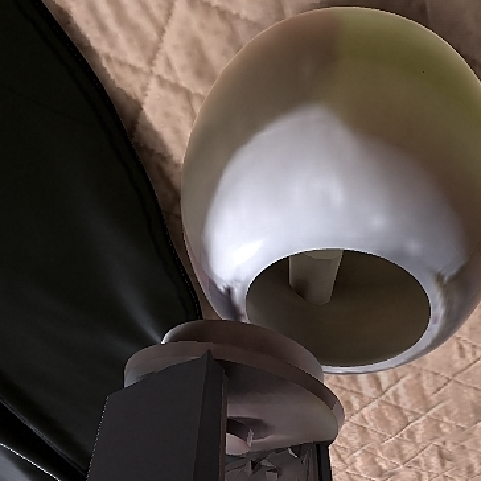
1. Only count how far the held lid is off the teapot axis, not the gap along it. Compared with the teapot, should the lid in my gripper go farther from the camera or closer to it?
It should go closer to the camera.

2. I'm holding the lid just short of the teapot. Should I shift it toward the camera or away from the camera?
I should shift it toward the camera.

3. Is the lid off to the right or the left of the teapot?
It's off to the left.

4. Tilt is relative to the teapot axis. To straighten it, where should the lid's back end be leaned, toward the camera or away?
It should be leaned toward the camera.

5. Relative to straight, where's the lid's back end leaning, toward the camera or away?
It's leaning away from the camera.

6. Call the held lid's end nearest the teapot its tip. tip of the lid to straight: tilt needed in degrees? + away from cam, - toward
+3.0°

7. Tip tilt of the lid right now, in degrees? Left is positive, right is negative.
-2.4°

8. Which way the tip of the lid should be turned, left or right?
It should be turned to the left.

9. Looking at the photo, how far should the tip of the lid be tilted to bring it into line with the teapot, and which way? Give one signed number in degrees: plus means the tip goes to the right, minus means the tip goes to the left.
-2.4°
